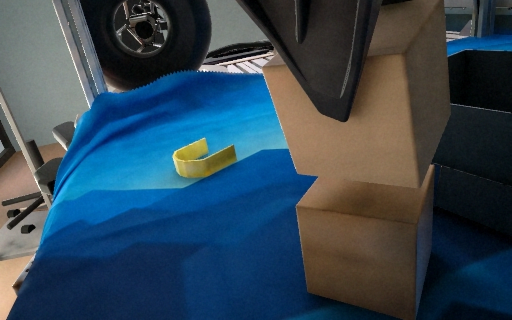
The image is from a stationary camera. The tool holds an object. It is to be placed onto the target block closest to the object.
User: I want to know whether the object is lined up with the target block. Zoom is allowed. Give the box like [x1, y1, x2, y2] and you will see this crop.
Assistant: [200, 0, 500, 300]
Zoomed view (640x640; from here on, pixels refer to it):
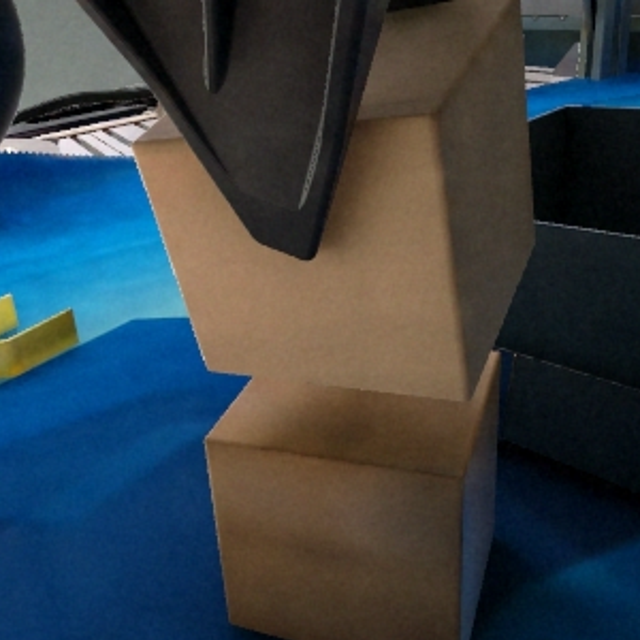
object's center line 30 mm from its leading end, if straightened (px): (366, 185)
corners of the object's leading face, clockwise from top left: (302, 242), (536, 243), (471, 404), (206, 372)
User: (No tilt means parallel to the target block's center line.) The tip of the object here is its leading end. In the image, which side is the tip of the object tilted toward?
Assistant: Right
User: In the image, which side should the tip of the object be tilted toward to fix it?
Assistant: Left
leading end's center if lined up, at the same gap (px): (354, 309)
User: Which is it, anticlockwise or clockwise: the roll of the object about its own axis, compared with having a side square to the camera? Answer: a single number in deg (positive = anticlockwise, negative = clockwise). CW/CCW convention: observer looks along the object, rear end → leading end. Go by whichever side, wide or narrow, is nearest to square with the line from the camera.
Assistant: -24.9
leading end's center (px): (370, 308)
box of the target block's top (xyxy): [201, 332, 502, 481]
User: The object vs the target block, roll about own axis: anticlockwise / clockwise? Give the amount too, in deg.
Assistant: clockwise, 5.9°
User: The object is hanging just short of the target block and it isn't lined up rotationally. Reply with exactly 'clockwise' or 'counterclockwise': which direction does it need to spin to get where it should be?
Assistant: counterclockwise
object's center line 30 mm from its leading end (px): (349, 196)
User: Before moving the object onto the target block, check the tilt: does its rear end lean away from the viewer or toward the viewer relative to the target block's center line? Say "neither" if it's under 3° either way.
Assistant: toward
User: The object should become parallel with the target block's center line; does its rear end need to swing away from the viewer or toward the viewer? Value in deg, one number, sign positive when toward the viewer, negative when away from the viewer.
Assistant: -10.1
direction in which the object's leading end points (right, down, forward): [0.32, 0.79, 0.51]
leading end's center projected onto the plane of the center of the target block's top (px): (373, 391)
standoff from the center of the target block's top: 2.29 cm
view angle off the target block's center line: 60.3°
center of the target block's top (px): (357, 392)
